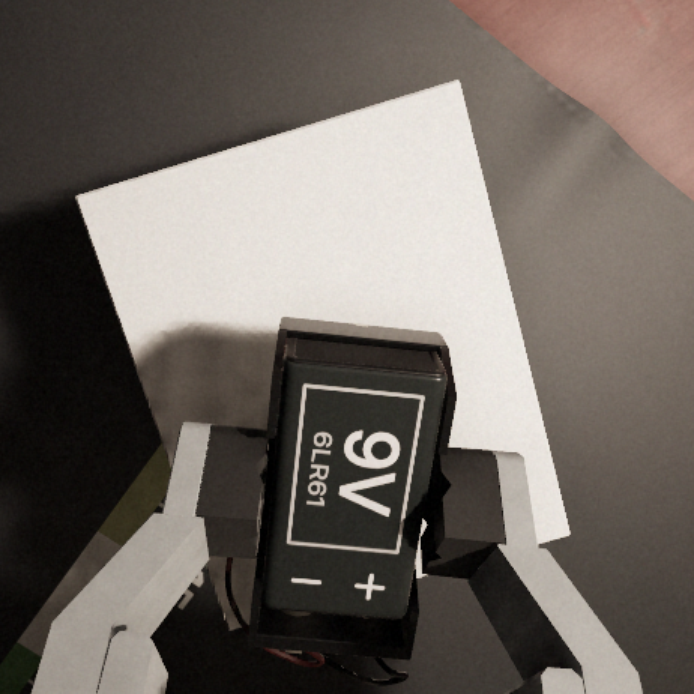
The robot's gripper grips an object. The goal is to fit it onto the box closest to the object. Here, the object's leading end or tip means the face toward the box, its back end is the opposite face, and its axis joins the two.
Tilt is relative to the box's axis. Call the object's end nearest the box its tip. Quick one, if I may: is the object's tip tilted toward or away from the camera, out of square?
Toward
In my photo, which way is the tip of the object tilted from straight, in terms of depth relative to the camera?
Toward the camera
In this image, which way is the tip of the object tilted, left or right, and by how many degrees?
Right, 2.2 degrees
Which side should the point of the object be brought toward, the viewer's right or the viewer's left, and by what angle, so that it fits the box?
The viewer's left, 2.2°
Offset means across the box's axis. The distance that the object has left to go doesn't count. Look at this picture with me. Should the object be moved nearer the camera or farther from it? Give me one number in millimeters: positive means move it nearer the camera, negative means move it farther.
+11.1 mm
